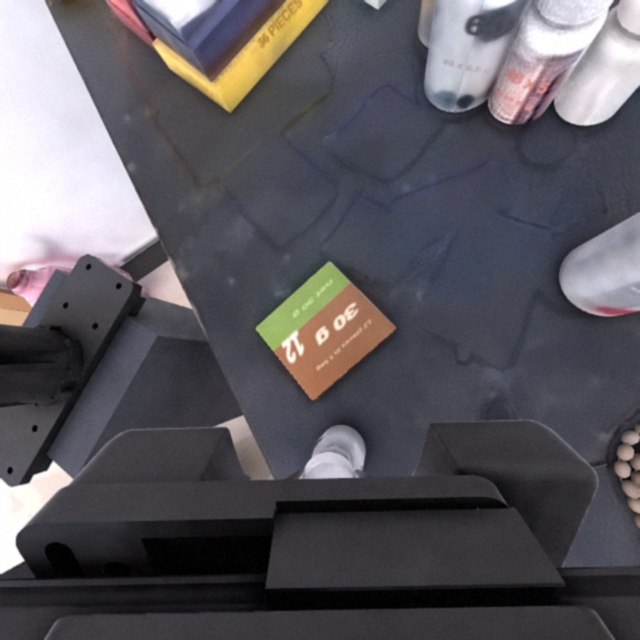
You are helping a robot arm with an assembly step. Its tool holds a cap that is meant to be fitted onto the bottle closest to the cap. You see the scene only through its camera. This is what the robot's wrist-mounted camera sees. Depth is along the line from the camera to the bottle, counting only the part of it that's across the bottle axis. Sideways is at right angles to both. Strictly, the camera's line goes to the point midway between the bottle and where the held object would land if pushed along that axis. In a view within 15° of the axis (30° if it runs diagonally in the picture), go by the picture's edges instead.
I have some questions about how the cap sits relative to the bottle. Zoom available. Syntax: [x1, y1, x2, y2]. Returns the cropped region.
[270, 430, 370, 530]
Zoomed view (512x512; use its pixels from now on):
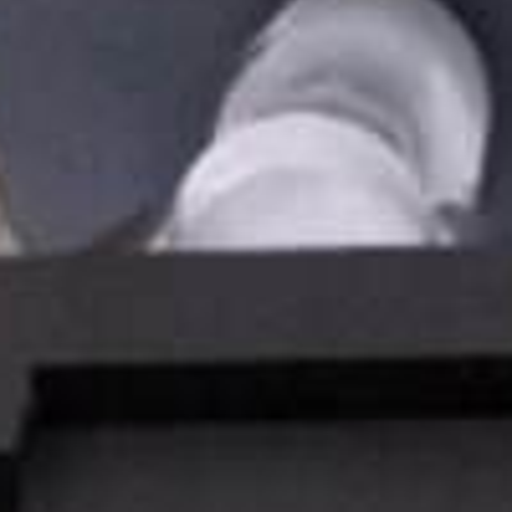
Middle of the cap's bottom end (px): (302, 236)
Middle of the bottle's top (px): (322, 201)
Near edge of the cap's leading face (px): (355, 117)
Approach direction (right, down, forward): [0.19, 0.15, 0.97]
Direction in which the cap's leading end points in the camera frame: [0.02, -0.04, 1.00]
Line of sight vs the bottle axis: 21°
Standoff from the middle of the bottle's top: 12 mm
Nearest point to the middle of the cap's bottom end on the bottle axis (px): (305, 242)
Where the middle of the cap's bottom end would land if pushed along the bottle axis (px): (319, 196)
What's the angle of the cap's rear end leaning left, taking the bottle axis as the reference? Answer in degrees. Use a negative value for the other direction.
-14
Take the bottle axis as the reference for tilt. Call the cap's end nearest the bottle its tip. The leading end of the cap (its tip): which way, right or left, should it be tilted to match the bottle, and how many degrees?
Right, 14°
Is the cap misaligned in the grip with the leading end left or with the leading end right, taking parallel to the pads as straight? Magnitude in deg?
Hard to tell from this view: somewhere between 8° left and 57° right. I'd look again from closer, or from another side.
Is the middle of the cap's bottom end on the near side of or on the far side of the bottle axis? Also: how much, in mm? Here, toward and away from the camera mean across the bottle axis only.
0 mm
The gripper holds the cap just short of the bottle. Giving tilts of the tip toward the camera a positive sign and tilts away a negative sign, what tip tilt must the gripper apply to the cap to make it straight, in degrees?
-6°
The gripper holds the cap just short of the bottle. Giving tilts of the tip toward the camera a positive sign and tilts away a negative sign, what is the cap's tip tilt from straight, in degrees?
+6°
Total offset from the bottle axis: 1 mm
